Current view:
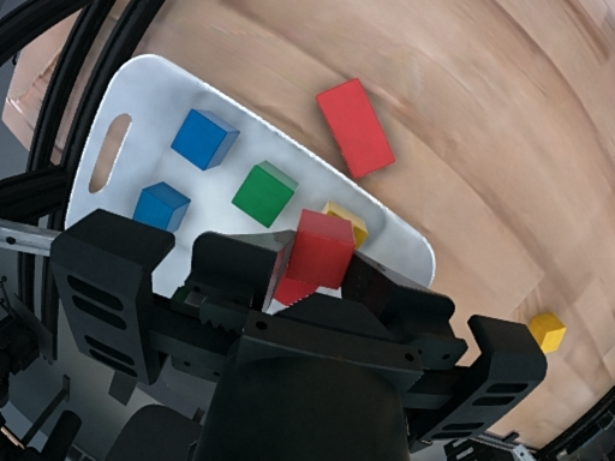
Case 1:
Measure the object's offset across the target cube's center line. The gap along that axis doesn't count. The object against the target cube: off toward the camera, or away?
toward the camera
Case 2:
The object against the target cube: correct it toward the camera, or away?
away
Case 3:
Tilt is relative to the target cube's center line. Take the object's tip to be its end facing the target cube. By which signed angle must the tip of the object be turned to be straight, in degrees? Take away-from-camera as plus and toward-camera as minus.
+7°
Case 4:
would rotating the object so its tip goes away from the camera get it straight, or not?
yes
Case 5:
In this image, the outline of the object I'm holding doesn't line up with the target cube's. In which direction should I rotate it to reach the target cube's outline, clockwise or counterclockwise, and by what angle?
Clockwise, 16°.
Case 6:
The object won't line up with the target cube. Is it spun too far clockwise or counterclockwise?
It's spun 16° too far counterclockwise.
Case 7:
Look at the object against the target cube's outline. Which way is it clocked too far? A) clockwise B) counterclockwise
B
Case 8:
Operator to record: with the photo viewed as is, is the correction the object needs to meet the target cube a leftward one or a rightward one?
Rightward
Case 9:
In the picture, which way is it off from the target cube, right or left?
left
